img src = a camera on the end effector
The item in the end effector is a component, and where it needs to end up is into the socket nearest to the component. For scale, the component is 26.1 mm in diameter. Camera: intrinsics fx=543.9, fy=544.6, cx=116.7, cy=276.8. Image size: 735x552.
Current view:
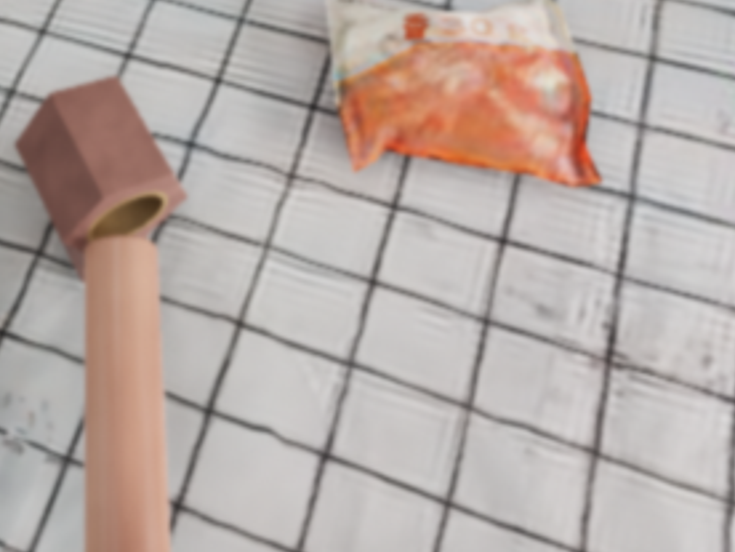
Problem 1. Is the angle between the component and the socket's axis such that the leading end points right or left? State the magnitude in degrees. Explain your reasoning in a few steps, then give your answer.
Leading end at (120, 248)
50 mm back along its center line: (123, 389)
If it were straight, that would be at (186, 374)
The difference has a component of 61.4 px left
At about 3.01 px/mm, that's 61.4 / 3.01 = 20.4 mm
Its back end leans asin(20.4 / 50) = 24° that way, so its leading end points right
Answer: 24 degrees right
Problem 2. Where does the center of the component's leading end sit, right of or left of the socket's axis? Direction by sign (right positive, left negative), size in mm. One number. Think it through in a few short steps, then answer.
Leading end at (120, 248), socket at (127, 219)
Gap along the axis ≈ 8.2 mm
Pushed straight in, it lands at (111, 229)
Its miss has a component of 19.5 px left
Scale that way ≈ 2.76 px/mm
Offset = 19.5 / 2.76 = 7.1 mm
Answer: -7.1
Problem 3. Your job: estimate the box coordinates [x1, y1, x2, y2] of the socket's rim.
[91, 195, 162, 241]
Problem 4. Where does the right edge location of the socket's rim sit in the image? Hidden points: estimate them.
(162, 200)
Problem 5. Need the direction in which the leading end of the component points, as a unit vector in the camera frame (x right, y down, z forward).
[-0.02, -0.95, 0.32]
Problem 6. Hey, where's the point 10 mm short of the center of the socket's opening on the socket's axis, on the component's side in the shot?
(140, 242)
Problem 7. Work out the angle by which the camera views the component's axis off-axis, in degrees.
68
